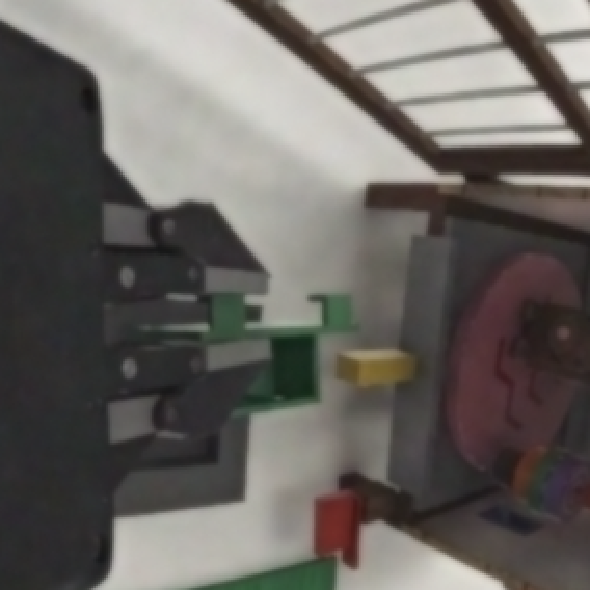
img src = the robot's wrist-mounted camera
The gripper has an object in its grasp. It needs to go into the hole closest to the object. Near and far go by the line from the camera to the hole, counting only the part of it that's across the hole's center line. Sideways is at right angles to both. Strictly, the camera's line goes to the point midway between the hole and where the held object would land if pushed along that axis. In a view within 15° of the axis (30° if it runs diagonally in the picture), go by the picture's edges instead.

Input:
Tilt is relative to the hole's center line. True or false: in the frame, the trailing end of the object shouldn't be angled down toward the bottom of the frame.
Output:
False

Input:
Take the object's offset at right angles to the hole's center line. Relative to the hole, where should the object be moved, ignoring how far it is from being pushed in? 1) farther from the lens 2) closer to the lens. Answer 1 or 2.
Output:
2

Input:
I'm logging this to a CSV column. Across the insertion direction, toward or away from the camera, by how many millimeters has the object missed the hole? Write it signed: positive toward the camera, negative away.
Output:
-3

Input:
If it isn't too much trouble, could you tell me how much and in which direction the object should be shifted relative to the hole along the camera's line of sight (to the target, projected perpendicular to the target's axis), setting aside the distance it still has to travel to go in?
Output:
3 mm toward the camera

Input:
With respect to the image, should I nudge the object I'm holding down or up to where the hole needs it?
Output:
down

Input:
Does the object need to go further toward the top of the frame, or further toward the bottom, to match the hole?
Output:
Further toward the bottom

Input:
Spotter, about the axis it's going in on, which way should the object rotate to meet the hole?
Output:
Clockwise

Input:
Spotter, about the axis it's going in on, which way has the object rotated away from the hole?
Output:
Counterclockwise
